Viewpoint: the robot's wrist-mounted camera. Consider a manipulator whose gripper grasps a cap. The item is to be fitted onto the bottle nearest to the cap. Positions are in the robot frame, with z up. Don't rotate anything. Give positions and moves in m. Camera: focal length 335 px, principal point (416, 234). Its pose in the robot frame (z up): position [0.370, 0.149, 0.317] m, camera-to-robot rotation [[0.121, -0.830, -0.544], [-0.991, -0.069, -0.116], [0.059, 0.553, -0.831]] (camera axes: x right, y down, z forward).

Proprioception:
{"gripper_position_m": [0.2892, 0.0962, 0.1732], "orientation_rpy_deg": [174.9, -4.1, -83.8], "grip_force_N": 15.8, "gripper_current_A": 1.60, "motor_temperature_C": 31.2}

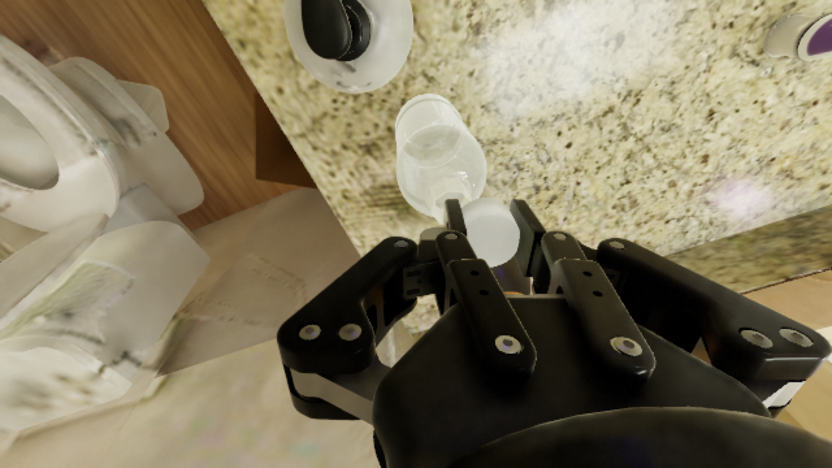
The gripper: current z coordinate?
0.1732 m

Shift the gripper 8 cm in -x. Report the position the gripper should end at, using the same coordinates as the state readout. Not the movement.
[0.2092, 0.0962, 0.1732]
